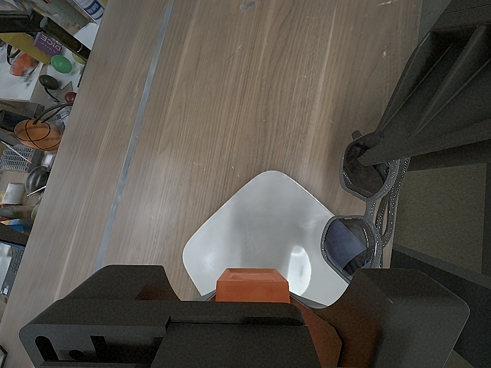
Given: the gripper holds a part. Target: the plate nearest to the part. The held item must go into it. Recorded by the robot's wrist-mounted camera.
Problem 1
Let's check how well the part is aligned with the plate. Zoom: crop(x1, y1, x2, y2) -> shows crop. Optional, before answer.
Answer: crop(110, 68, 410, 368)
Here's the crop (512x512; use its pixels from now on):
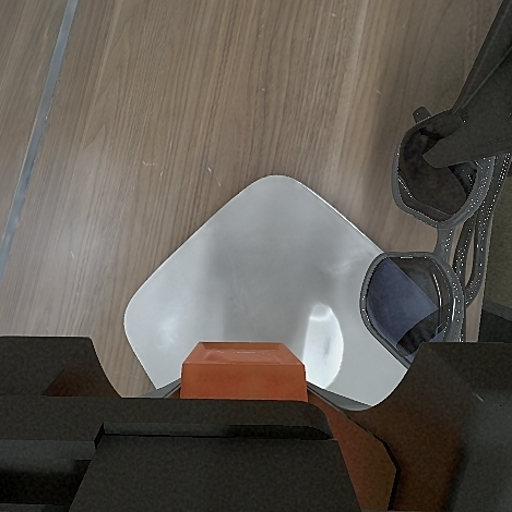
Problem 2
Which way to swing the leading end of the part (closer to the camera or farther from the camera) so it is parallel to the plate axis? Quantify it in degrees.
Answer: 17.5 deg closer
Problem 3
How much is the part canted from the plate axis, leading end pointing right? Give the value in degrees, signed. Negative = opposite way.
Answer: -8.9
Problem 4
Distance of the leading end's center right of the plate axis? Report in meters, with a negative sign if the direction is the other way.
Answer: -0.009
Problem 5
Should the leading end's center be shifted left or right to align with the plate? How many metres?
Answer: 0.009 m right
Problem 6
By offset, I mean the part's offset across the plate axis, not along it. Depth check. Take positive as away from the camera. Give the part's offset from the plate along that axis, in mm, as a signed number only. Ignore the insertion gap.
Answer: +18
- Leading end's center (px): (241, 393)
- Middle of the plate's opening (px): (272, 338)
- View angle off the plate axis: 22.4 deg
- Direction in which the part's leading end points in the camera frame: [0.02, 0.37, 0.93]
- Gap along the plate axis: 0.047 m
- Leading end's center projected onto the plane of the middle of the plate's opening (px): (254, 355)
